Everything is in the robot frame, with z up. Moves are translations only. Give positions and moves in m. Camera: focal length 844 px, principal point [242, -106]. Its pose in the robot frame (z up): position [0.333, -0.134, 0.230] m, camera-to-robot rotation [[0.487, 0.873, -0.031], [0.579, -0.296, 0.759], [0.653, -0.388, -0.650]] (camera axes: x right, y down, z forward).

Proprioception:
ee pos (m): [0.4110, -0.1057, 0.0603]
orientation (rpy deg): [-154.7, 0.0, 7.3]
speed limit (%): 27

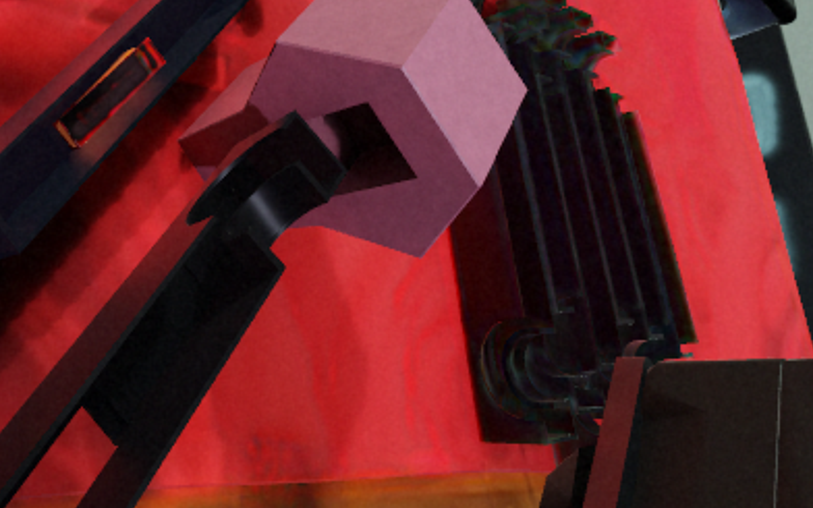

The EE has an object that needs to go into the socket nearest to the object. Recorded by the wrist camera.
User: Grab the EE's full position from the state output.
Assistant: [0.4110, -0.1057, 0.0603]
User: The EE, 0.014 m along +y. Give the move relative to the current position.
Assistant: [0.0000, 0.0140, 0.0000]
